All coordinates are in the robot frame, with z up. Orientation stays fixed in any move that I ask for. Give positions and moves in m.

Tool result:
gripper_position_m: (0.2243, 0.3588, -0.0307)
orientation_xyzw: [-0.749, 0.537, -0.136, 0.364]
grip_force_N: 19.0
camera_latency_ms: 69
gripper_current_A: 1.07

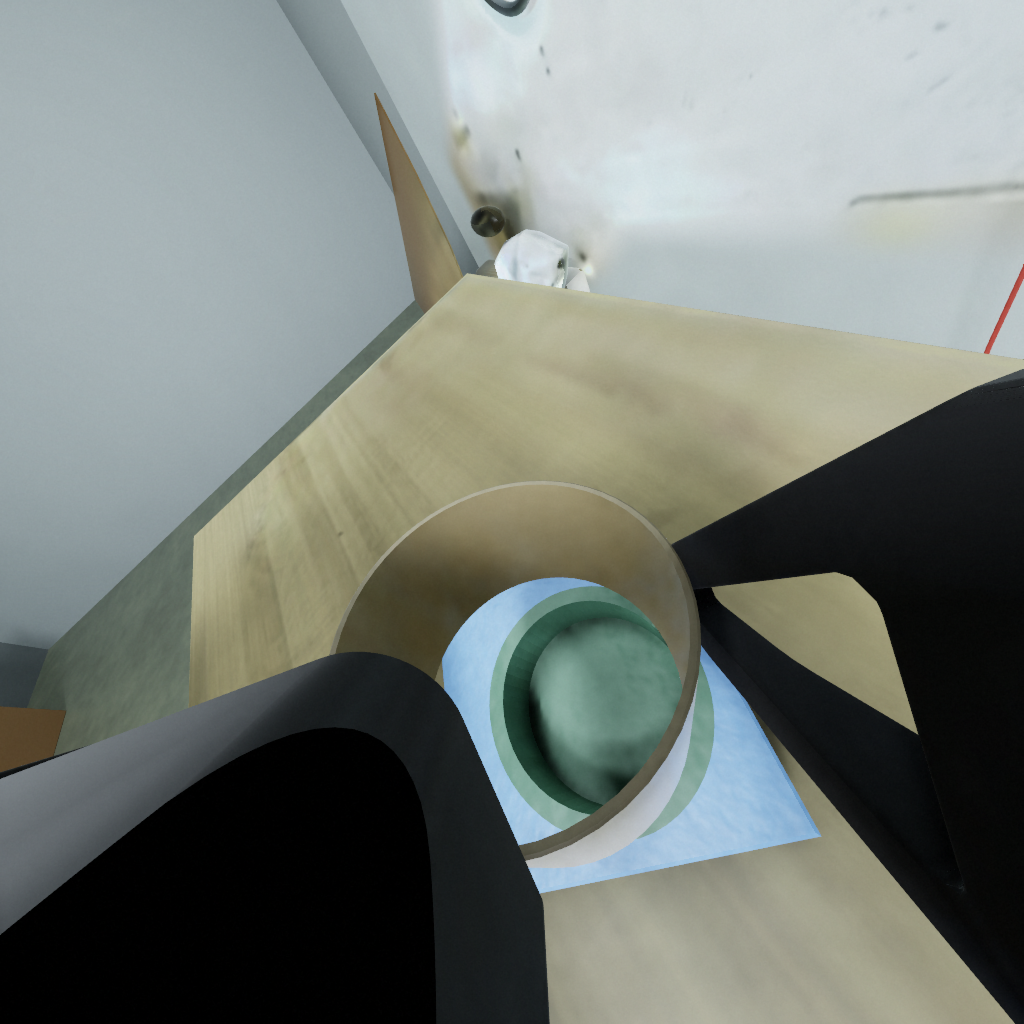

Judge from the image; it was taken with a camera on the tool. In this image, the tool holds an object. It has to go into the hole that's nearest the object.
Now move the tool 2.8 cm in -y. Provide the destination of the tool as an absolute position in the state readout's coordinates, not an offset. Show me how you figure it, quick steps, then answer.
Now at (0.2243, 0.3588, -0.0307)
Move by (0.0000, -0.0280, 0.0000)
x: 0.2243 + 0.0000 = 0.2243
y: 0.3588 - 0.0280 = 0.3308
z: -0.0307 + 0.0000 = -0.0307
Answer: (0.2243, 0.3308, -0.0307)
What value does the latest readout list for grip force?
19.0 N
